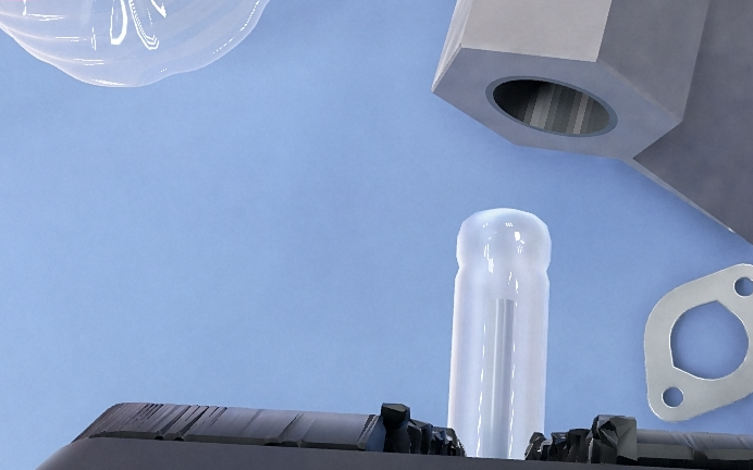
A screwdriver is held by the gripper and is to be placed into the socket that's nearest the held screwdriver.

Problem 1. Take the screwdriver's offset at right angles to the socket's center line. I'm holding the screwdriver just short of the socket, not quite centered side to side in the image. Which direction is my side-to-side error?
Leftward.
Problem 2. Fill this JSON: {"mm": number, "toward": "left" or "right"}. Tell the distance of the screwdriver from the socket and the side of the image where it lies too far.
{"mm": 2.4, "toward": "left"}
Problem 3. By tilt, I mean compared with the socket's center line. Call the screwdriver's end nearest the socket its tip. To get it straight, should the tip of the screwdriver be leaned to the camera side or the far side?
Lean it 6° to the far side.
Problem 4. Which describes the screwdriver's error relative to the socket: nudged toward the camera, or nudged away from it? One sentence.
It's nudged toward the camera.
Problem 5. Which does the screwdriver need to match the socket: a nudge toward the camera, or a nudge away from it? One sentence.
It needs a nudge away from the camera.
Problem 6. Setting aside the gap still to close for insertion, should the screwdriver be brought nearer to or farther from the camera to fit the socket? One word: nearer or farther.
farther
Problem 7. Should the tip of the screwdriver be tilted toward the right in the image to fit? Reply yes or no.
yes
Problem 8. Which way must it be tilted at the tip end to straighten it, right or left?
right
